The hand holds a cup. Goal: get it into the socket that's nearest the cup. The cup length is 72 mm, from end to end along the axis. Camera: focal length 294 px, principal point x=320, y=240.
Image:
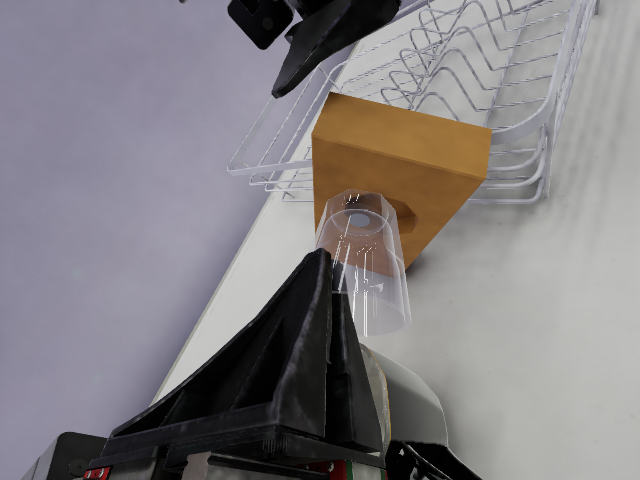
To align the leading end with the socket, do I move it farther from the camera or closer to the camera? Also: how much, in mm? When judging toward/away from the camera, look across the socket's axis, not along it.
farther, 6.1 mm
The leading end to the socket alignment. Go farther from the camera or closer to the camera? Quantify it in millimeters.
farther, 6.1 mm
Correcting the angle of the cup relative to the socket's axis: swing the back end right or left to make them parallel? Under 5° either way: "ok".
left
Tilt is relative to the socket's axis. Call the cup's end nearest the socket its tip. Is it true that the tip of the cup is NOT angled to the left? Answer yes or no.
no
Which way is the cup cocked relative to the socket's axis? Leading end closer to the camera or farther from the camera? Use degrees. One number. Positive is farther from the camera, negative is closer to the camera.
+11
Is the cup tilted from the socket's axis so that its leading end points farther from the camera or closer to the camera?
farther
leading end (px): x=359, y=213
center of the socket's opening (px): x=379, y=216
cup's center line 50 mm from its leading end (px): x=352, y=280
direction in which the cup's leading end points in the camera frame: [0.15, -0.81, 0.56]
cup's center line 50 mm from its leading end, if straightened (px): x=337, y=283
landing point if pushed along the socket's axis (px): x=361, y=206
